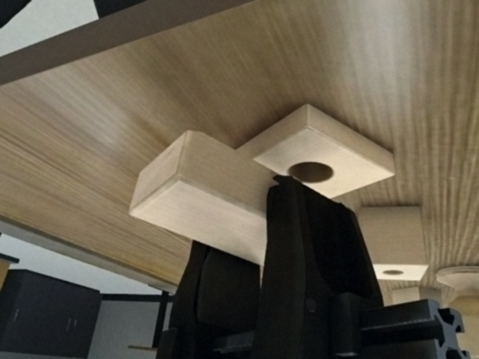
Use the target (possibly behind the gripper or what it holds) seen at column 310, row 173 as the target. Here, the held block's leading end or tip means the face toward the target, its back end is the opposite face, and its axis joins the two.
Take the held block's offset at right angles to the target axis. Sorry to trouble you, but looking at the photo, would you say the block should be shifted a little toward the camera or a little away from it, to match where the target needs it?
away
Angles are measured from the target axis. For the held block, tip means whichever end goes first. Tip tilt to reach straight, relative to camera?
6.2° toward the camera.
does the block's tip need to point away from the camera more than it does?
no
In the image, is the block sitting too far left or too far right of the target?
Left
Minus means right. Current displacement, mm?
21.6 mm
